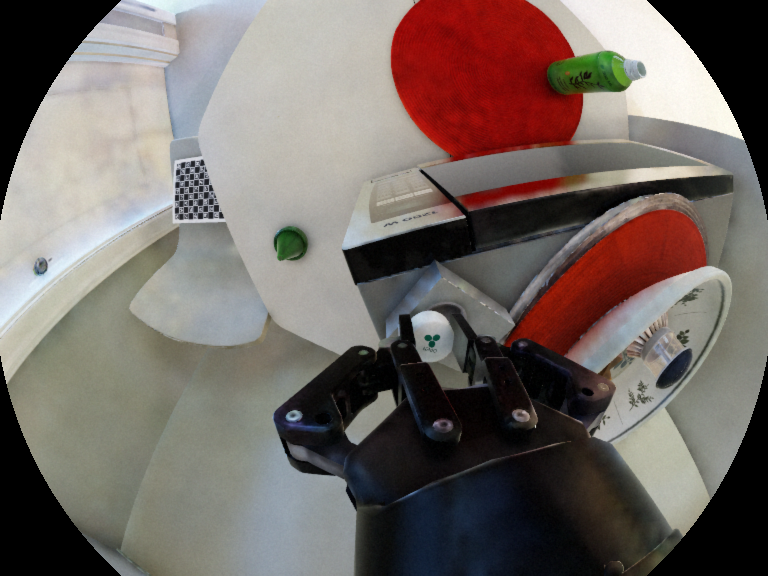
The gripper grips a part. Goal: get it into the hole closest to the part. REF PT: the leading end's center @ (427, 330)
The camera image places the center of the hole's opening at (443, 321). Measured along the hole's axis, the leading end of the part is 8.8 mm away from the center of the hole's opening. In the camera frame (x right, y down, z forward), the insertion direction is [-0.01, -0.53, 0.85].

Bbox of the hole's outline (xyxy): [421, 304, 464, 338]
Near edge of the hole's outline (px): (439, 305)
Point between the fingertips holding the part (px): (429, 328)
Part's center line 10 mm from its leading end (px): (430, 337)
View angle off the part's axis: 27°
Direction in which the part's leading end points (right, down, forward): [-0.01, -0.28, 0.96]
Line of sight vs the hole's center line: 41°
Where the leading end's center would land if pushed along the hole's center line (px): (425, 322)

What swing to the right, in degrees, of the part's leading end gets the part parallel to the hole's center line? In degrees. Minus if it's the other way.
+4

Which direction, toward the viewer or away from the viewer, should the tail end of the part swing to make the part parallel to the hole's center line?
Away

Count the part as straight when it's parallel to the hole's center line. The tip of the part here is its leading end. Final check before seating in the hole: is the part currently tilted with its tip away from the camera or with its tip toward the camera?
It is tilted with its tip 15° away from the camera.
